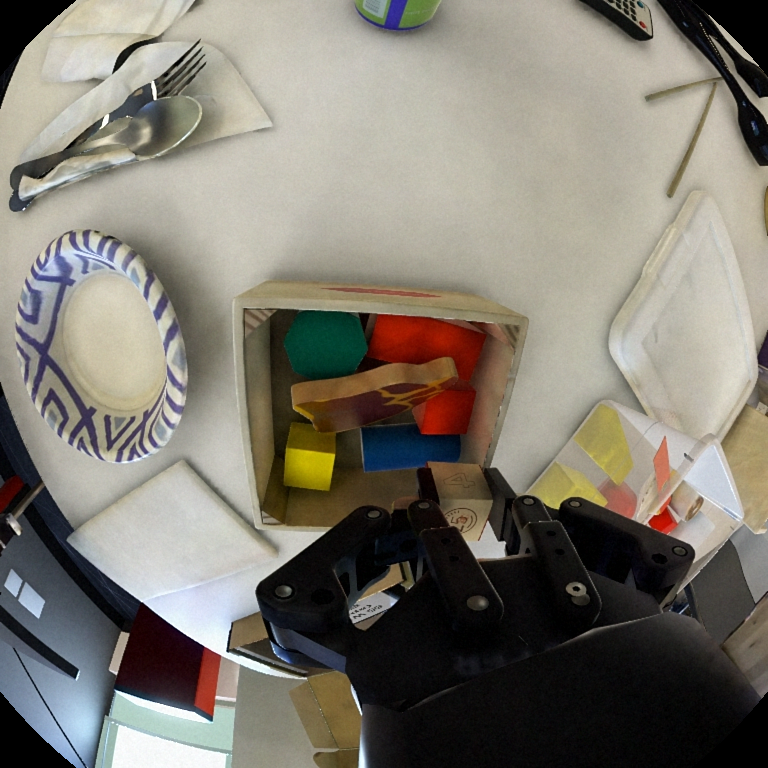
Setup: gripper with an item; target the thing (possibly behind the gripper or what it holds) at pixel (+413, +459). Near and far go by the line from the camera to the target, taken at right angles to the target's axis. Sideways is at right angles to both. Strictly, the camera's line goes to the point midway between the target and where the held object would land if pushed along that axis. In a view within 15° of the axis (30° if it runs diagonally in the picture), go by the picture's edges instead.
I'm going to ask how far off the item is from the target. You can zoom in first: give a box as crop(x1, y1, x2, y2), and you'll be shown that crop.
crop(300, 400, 510, 610)
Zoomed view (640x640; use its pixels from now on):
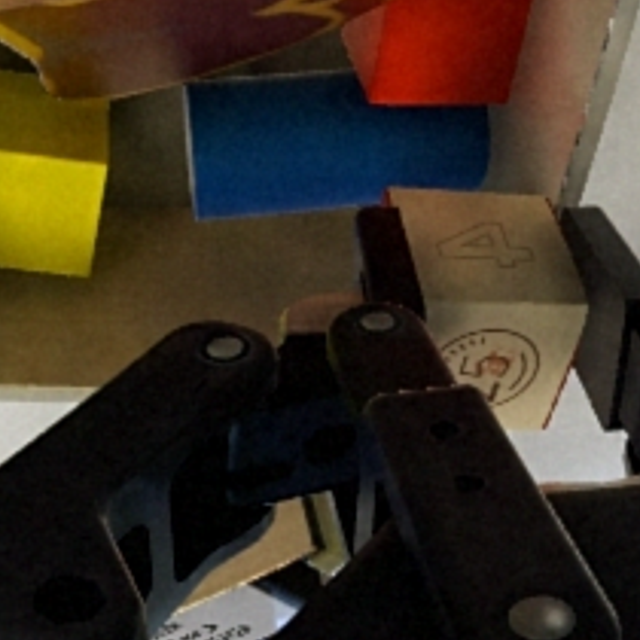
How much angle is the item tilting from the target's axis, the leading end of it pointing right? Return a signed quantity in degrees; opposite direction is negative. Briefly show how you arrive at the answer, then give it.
Leading end at (450, 256)
20 mm back along its center line: (469, 330)
If it were straight, that would be at (483, 332)
The difference has a component of 12.7 px left
At about 6.18 px/mm, that's 12.7 / 6.18 = 2.1 mm
Its rear end leans asin(2.1 / 20) = 6° that way, so its leading end points right
Final answer: 6
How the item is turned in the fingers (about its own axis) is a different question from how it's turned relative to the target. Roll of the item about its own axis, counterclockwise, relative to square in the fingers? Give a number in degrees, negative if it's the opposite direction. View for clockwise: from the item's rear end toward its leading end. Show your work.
Across its leading end, its midline runs from (368, 251) to (528, 259)
Square in the fingers, that would run from (367, 258) to (530, 251)
So it's rolled about 7° clockwise
Final answer: -7
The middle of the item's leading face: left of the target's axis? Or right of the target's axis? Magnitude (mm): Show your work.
Leading end at (450, 256), target at (346, 179)
Gap along the axis ≈ 30.6 mm
Pushed straight on, it lands at (407, 159)
Its miss has a component of 64.2 px right
Scale that way ≈ 4.99 px/mm
Offset = 64.2 / 4.99 = 12.9 mm
Final answer: Right, 12.9 mm
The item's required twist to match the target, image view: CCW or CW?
CCW
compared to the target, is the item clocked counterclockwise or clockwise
clockwise
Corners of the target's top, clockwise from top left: (193, 169), (493, 142), (487, 186), (195, 214)
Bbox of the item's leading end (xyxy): [355, 184, 548, 318]
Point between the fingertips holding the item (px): (474, 258)
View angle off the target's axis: 38 deg
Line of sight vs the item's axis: 40 deg
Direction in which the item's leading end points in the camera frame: [0.00, -0.36, 0.93]
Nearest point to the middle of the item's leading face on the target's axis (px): (381, 279)
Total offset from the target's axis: 12.9 mm
